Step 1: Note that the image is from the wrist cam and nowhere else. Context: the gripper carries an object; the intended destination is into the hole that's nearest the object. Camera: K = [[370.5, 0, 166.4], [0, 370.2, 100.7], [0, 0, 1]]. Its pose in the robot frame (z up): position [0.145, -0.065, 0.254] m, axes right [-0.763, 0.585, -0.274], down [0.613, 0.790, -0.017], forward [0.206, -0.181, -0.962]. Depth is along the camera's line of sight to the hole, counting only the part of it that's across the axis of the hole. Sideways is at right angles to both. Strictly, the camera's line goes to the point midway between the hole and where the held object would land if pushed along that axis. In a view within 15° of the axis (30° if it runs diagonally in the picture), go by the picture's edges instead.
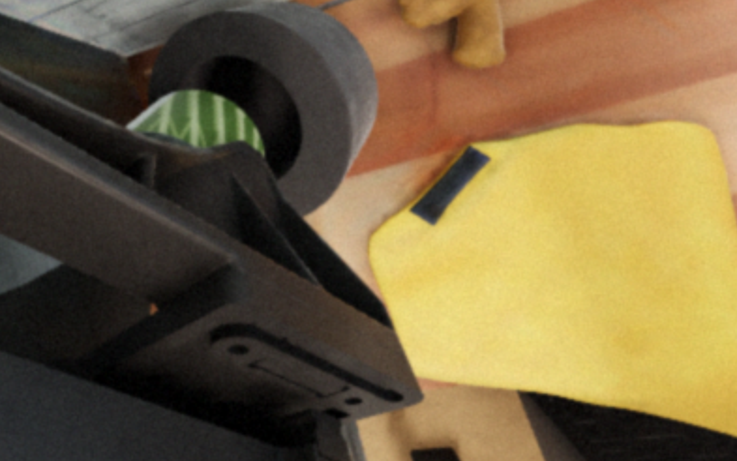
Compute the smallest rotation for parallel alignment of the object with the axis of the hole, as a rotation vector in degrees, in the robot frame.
[10, 12, -5]
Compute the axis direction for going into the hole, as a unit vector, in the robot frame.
[-0.48, 0.00, -0.88]
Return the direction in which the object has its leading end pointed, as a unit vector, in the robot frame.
[-0.28, -0.20, -0.94]
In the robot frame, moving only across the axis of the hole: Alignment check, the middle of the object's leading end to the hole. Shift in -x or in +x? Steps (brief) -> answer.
Move down in the image ≈ -1.8 mm, along [0.04, 1.00, -0.02]
Move away from the camera ≈ -16.9 mm, along [0.88, -0.04, -0.48]
x: -1.8 × 0.04 + -16.9 × 0.88 = -14.9 mm
Answer: -x
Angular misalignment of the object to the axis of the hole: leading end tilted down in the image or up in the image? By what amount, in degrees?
Up, 11°
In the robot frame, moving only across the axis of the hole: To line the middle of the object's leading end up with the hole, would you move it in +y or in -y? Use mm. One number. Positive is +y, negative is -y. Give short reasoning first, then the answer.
Move down in the image ≈ -1.8 mm, along [0.04, 1.00, -0.02]
Move away from the camera ≈ -16.9 mm, along [0.88, -0.04, -0.48]
y: -1.8 × 1.0 + -16.9 × -0.04 = -1.1 mm
Answer: -1.1
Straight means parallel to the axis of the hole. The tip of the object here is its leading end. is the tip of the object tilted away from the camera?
yes
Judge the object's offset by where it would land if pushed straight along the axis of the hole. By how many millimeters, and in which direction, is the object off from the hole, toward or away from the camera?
16.9 mm away from the camera
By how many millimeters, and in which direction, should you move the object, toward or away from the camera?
16.9 mm toward the camera
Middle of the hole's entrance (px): (231, 124)
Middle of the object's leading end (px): (197, 151)
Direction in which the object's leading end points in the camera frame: [0.35, -0.31, 0.88]
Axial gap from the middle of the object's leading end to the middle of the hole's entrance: 14.0 mm
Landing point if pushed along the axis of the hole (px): (212, 141)
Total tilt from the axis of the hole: 17°
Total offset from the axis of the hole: 17.0 mm
